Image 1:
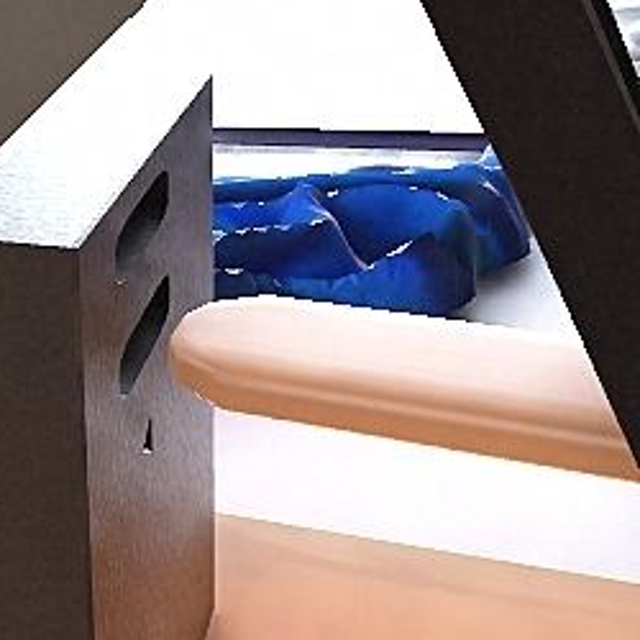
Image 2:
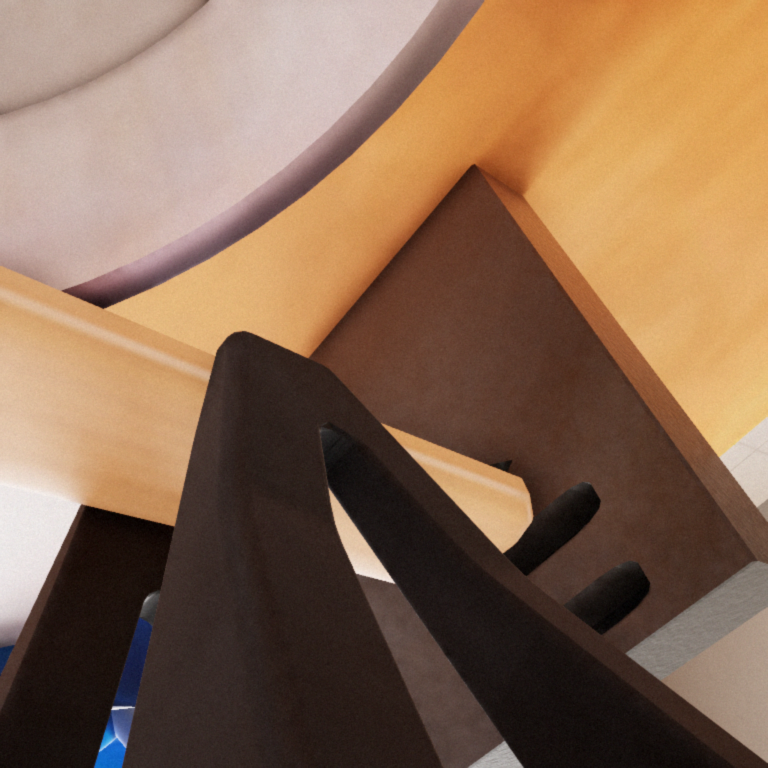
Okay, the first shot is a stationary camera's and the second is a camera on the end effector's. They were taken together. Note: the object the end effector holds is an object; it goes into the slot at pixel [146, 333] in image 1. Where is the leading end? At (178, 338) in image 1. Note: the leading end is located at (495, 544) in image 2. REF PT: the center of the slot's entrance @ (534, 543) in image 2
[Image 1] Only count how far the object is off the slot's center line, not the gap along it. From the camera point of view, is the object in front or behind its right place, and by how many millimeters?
Behind, 5.4 mm

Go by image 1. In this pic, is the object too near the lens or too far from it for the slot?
Too far

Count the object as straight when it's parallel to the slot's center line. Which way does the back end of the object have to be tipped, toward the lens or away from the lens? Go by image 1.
Away from the lens

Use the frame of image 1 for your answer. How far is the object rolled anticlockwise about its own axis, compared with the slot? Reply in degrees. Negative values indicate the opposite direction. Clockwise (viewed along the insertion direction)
-2

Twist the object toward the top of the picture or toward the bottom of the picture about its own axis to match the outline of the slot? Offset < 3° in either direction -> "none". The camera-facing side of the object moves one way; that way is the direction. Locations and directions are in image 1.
none
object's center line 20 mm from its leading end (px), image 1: (355, 361)
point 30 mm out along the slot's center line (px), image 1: (427, 369)
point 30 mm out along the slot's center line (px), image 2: (395, 506)
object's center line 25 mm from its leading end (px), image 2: (388, 514)
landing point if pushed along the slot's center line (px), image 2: (507, 547)
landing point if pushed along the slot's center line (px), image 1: (155, 335)

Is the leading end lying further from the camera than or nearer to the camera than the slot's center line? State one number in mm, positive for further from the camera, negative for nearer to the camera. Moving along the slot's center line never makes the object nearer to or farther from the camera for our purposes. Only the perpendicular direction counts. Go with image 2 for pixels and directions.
+5.2

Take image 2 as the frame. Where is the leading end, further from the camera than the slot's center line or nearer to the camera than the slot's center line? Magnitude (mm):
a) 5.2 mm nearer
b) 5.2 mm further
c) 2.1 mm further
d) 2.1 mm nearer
b
